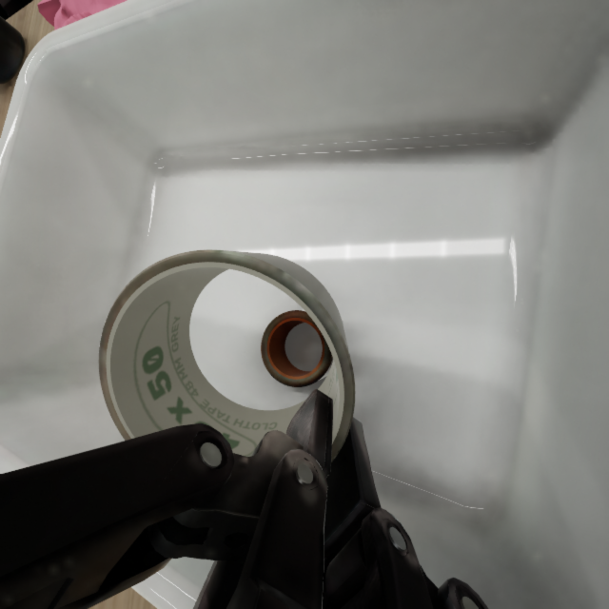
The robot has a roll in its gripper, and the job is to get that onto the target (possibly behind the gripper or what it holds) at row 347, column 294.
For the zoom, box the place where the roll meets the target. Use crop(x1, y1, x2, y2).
crop(100, 200, 360, 460)
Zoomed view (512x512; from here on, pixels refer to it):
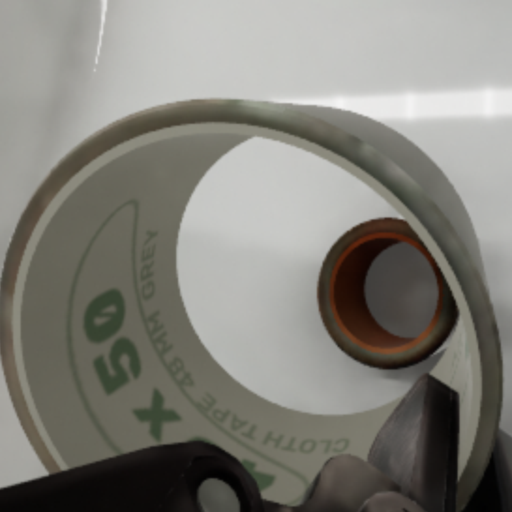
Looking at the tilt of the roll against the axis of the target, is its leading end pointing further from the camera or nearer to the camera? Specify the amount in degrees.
13 degrees further
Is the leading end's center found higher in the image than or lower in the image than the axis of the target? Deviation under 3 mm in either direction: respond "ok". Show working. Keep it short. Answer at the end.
Leading end at (316, 278), target at (384, 291)
Gap along the axis ≈ 31.5 mm
Pushed straight on, it lands at (366, 276)
Its miss has a component of 15.8 px toward the top of the picture
Scale that way ≈ 3.21 px/mm
Offset = 15.8 / 3.21 = 4.9 mm
Final answer: higher
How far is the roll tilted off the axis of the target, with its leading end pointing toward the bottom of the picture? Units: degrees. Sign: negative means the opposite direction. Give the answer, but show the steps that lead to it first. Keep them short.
Leading end at (316, 278)
30 mm back along its center line: (276, 327)
If it were straight, that would be at (241, 280)
The difference has a component of 49.3 px toward the bottom of the picture
At about 5.1 px/mm, that's 49.3 / 5.1 = 9.7 mm
Its back end leans asin(9.7 / 30) = 19° that way, so its leading end points toward the top of the picture
Final answer: -19
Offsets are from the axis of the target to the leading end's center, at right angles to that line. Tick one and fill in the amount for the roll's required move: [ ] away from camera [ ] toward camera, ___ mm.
Toward camera, 5.7 mm
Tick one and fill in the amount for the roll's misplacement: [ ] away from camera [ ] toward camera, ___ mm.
Away from camera, 5.7 mm
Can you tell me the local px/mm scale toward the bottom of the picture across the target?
3.2
